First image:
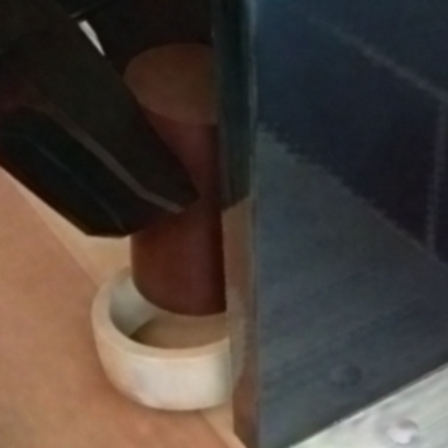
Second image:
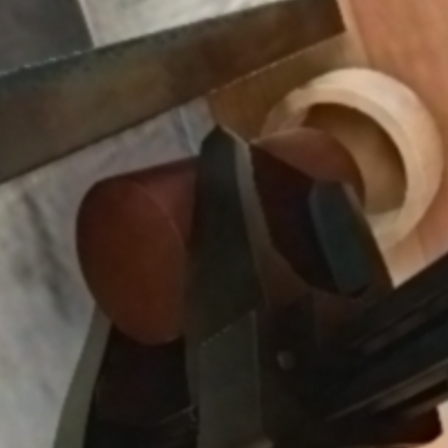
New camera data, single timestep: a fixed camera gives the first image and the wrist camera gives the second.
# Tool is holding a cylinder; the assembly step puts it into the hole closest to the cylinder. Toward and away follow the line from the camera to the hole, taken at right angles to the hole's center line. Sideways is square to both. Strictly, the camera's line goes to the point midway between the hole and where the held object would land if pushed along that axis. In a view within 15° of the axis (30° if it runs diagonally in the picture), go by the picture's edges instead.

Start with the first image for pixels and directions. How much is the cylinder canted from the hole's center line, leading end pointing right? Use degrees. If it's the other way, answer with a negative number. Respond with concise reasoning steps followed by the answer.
Leading end at (195, 273)
50 mm back along its center line: (202, 85)
If it were straight, that would be at (165, 67)
The difference has a component of 33.5 px right
At about 5.53 px/mm, that's 33.5 / 5.53 = 6.1 mm
Its tail end leans asin(6.1 / 50) = 7° that way, so its leading end points left
Answer: -7
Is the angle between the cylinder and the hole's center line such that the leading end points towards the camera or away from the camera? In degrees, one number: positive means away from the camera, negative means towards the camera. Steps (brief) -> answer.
If it were straight, the cylinder would be seen about 53° from end-on
It's seen about 46° from end-on
Its tail end leans 53 - 46 = 7° towards the camera, so its leading end points away from the camera
Answer: 7
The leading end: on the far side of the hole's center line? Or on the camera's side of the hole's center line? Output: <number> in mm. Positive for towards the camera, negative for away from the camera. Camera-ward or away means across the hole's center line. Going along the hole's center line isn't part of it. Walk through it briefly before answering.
The first image: leading end at (195, 273), hole at (185, 300)
The second image: leading end at (310, 190), hole at (334, 176)
Let g be the gap along the axis, d the offset away from the first image's camera, and s the offset to the right in the first image
s ≈ 2.9 mm
In the first image it looks 5.7 mm out along the axis: 0.78 g + 0.63 d - 0.01 s = 5.7
In the second image it looks -1.1 mm across the axis (down is positive): 0.64 d - 0.77 s = -1.1
Solving: g = 5.9 mm, d = 1.8 mm
Answer: -1.8
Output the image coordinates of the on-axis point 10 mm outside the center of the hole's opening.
(180, 265)
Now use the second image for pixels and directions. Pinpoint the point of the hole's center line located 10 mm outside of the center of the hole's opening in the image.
(314, 194)
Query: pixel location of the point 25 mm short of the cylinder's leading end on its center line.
(234, 221)
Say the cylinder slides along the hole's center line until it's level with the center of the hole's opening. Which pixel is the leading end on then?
(322, 180)
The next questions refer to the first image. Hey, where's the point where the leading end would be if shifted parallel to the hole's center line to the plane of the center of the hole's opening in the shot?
(198, 294)
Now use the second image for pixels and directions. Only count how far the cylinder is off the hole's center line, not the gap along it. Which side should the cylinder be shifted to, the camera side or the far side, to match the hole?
The camera side, 3.2 mm.
